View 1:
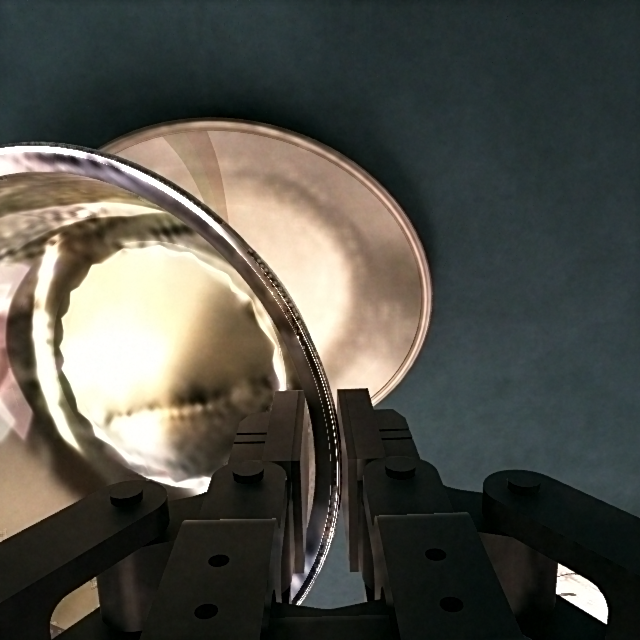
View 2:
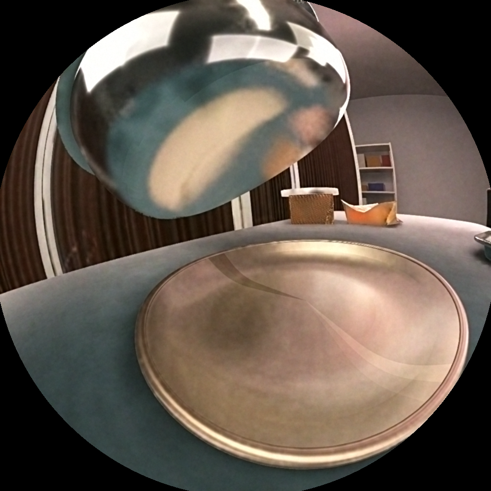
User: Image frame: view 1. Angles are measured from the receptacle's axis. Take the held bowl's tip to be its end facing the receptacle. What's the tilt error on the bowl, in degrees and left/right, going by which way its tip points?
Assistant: 21.4° right
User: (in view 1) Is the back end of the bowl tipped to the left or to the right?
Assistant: left
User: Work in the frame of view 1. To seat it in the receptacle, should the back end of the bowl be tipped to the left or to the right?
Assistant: right
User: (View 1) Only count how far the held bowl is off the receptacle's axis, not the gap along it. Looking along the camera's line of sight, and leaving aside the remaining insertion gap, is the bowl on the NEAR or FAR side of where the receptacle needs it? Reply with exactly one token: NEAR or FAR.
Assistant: NEAR
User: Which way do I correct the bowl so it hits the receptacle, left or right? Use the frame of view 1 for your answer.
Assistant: right
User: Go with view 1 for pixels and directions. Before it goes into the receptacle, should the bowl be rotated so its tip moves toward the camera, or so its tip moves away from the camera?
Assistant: It should be rotated so its tip moves toward the camera.
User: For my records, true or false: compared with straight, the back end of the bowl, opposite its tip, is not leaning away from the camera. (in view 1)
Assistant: True
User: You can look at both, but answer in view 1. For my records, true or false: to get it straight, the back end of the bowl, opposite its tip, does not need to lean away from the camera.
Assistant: False
